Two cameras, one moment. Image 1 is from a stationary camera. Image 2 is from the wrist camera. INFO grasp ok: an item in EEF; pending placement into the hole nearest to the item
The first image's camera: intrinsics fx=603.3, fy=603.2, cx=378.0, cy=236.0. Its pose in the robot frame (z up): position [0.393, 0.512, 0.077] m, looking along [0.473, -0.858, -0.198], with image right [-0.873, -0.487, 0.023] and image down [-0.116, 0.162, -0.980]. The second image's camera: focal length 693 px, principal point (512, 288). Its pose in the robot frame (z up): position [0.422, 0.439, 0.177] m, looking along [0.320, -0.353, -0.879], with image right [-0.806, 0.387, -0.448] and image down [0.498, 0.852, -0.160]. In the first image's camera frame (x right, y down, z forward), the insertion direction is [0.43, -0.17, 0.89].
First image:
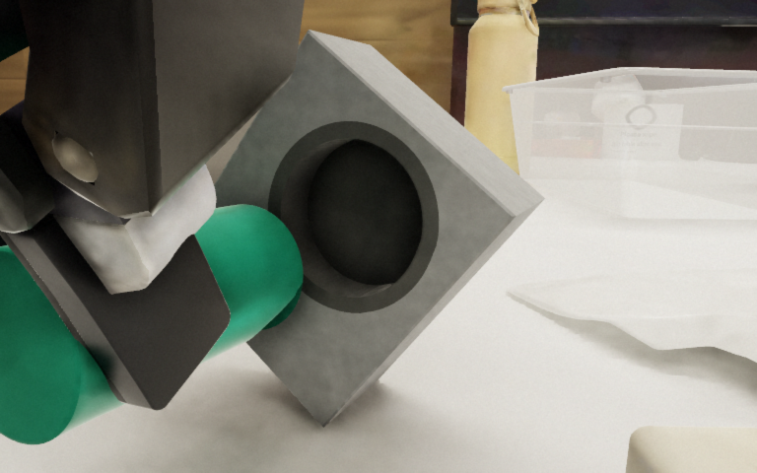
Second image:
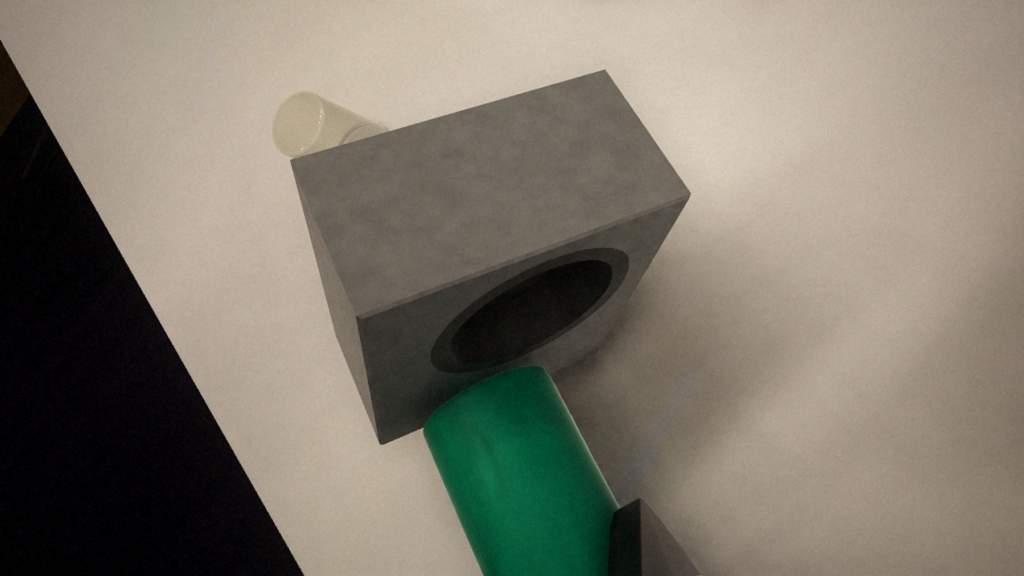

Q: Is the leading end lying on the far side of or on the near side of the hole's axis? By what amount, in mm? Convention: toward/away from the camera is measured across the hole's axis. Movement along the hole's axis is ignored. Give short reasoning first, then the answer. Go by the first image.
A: The first image: leading end at (249, 268), hole at (347, 219)
The second image: leading end at (485, 400), hole at (532, 315)
Let g be the gap along the axis, d the offset away from the first image's camera, and s the offset downward in the first image
s ≈ 3.7 mm
In the first image it looks 25.8 mm out along the axis: 0.5 g + 0.87 d - 0.02 s = 25.8
In the second image it looks 11.7 mm out along the axis: 0.95 g + 0.21 d + 0.25 s = 11.7
Solving: g = 5.5 mm, d = 26.6 mm
=> Far side, 26.6 mm
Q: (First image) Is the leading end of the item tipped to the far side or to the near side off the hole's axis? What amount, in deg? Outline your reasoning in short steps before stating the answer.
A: If it were straight, the item would be seen about 40° from end-on
It's seen about 39° from end-on
Its tail end leans 40 - 39 = 1° to the near side, so its leading end points to the far side
=> Far side, 1°
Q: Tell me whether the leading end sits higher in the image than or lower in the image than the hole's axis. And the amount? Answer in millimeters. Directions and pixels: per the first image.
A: Lower, 3.7 mm
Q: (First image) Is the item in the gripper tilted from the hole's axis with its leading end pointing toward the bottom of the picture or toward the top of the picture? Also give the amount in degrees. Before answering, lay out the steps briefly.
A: Leading end at (249, 268)
50 mm back along its center line: (66, 328)
If it were straight, that would be at (64, 332)
The difference has a component of 3.8 px toward the top of the picture
At about 5.99 px/mm, that's 3.8 / 5.99 = 0.6 mm
Its tail end leans asin(0.6 / 50) = 1° that way, so its leading end points toward the bottom of the picture
=> Down, 1°
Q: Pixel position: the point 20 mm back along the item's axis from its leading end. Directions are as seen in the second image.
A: (525, 483)
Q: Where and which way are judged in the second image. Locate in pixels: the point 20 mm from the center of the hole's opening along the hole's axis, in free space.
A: (580, 404)
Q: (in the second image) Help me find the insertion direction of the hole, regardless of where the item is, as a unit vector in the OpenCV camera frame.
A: [-0.44, -0.82, 0.37]
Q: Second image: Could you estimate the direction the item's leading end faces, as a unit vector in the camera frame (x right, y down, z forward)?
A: [-0.44, -0.81, 0.39]
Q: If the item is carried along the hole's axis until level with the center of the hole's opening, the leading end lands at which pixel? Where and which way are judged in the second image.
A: (475, 379)
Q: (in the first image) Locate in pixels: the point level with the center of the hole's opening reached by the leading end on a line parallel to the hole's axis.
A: (263, 263)
